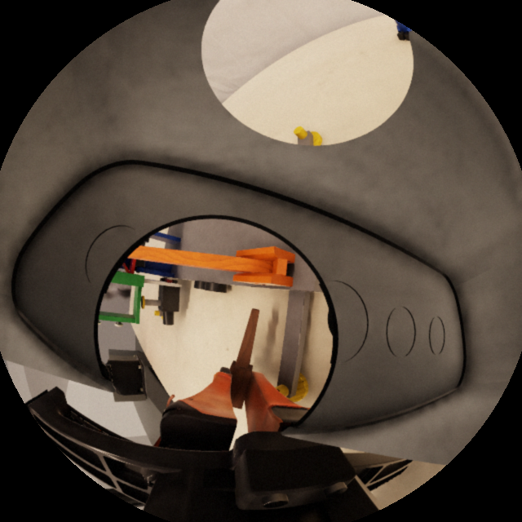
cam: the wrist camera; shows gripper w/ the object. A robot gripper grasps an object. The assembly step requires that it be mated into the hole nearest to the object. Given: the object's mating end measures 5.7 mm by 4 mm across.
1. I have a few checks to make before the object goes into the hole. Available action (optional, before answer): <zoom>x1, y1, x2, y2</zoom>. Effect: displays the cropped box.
<zoom>220, 270, 320, 370</zoom>
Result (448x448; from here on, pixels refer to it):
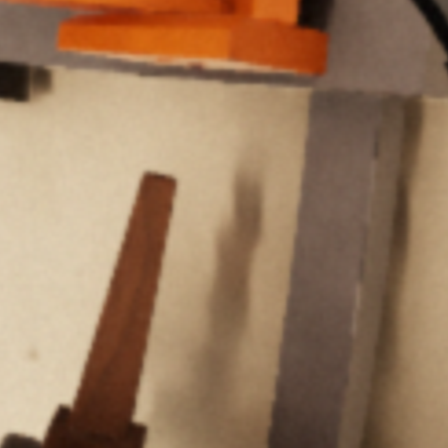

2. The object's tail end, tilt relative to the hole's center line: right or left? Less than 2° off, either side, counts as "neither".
Left

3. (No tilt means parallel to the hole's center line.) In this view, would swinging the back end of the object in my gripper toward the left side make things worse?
Yes

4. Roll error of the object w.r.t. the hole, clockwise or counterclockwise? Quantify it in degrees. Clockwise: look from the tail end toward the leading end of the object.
Hard to tell from this view: somewhere between 19.0° clockwise and 23.0° counterclockwise. I'd look again from closer, or from another side.

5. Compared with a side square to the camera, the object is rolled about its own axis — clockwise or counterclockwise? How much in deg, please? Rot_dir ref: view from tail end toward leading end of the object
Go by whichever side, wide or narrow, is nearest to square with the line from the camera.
Hard to tell from this view: somewhere between 12.0° clockwise and 31.0° counterclockwise. I'd look again from closer, or from another side.

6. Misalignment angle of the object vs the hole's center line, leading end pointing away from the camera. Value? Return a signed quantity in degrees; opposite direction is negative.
-1.4

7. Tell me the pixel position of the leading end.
(160, 175)

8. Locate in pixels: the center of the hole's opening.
(171, 60)

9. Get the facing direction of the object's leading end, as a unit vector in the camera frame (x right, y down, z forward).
[0.23, -0.96, 0.13]

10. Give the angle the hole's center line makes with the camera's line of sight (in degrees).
87.8°

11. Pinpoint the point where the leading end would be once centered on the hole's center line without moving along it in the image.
(160, 176)

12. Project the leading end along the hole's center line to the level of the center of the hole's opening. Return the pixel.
(171, 60)

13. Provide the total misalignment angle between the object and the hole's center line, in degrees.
8.2°

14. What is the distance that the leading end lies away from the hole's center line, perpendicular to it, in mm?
2 mm
